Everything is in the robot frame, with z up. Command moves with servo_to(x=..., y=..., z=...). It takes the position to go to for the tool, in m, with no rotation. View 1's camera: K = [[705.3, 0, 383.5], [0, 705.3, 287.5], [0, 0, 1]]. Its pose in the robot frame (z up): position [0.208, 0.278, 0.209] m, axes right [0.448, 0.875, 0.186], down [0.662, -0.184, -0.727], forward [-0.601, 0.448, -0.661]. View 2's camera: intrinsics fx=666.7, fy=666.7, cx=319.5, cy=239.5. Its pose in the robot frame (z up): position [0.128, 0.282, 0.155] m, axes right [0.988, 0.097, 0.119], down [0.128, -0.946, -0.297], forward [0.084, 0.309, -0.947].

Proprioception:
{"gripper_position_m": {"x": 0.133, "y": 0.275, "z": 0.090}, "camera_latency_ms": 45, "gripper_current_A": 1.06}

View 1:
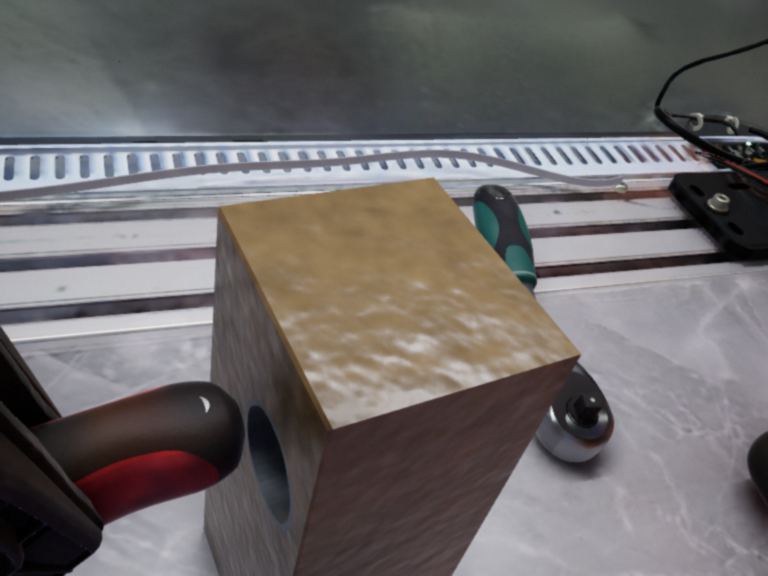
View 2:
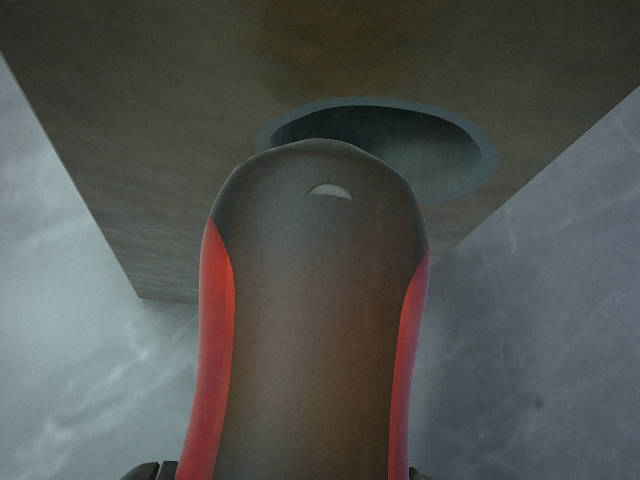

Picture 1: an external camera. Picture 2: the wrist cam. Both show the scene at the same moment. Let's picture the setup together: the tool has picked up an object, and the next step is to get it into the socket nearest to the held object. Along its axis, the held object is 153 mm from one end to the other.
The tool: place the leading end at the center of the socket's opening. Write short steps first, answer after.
Now at {"x": 0.133, "y": 0.275, "z": 0.090}
Move by {"x": 0.006, "y": 0.004, "z": -0.008}
x: 0.133 + 0.006 = 0.139
y: 0.275 + 0.004 = 0.279
z: 0.090 - 0.008 = 0.082
=> servo_to(x=0.139, y=0.279, z=0.082)
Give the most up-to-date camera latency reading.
45 ms
